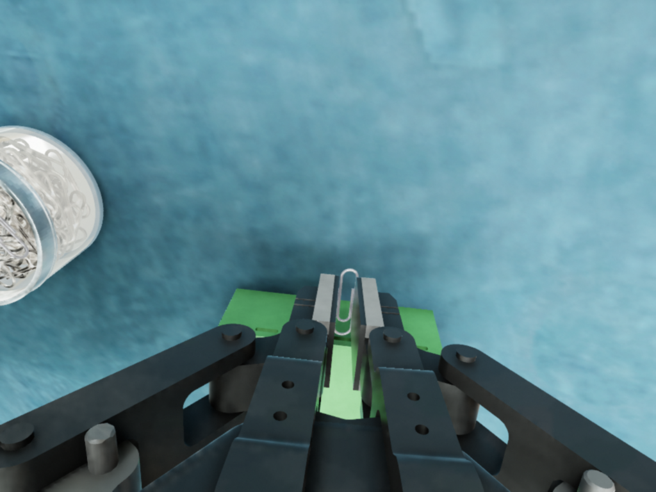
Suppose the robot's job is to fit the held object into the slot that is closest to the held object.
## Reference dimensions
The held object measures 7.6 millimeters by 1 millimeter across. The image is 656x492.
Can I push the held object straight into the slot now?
No. Twist the held object 8 degrees clockwise, as seen from its rear end. Then push it straight in.
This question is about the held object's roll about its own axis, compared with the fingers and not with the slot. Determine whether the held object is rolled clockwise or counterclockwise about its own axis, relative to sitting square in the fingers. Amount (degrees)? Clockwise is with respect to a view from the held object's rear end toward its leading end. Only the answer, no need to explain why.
Counterclockwise, 7 degrees
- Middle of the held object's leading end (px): (341, 335)
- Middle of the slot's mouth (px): (341, 338)
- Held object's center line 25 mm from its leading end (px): (347, 278)
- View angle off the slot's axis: 53 degrees
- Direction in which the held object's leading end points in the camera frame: [-0.07, 0.90, 0.44]
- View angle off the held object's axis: 53 degrees
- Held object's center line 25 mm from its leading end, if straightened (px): (348, 278)
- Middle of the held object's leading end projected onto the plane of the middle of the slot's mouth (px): (341, 338)
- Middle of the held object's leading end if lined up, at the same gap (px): (341, 335)
